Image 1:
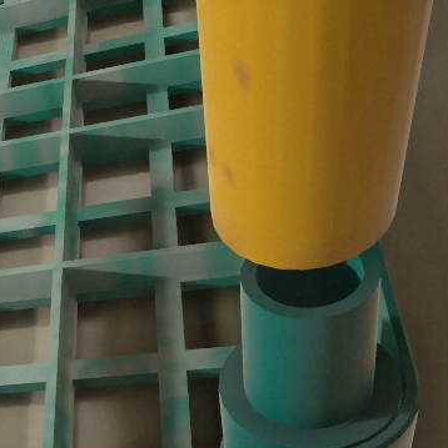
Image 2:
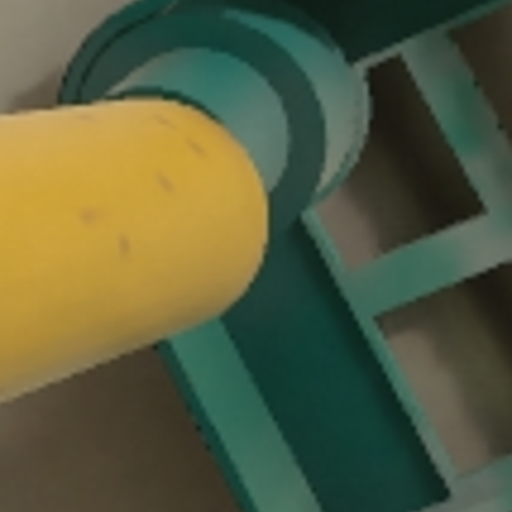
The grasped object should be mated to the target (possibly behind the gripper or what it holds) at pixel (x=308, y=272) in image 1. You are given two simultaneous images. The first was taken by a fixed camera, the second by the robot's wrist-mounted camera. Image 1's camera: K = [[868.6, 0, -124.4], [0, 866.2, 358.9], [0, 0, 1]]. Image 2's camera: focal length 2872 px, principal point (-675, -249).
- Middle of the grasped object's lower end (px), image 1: (300, 203)
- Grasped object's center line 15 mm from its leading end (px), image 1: (304, 107)
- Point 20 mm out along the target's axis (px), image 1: (310, 140)
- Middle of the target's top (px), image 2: (152, 175)
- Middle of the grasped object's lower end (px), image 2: (150, 214)
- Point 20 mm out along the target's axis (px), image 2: (103, 217)
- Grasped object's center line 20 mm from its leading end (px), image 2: (81, 231)
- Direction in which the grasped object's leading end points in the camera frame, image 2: [0.52, 0.07, 0.85]
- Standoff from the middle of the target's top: 9 mm
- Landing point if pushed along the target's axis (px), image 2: (172, 194)
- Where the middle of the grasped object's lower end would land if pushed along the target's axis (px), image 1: (299, 260)
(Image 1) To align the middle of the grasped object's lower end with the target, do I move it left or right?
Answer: Right
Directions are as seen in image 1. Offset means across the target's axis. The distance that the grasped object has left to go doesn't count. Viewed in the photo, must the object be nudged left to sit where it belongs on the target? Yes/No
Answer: No
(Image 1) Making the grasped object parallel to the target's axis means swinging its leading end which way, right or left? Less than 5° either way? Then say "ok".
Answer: ok
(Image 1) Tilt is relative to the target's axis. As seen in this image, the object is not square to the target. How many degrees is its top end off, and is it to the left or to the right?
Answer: 2 degrees, to the right
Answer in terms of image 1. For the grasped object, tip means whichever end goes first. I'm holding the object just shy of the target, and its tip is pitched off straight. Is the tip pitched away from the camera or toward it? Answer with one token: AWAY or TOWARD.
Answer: AWAY
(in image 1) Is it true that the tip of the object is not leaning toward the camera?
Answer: Yes
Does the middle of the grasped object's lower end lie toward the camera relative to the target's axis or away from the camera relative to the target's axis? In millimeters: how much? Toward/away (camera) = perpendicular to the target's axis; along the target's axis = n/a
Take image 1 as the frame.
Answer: Away, 2 mm
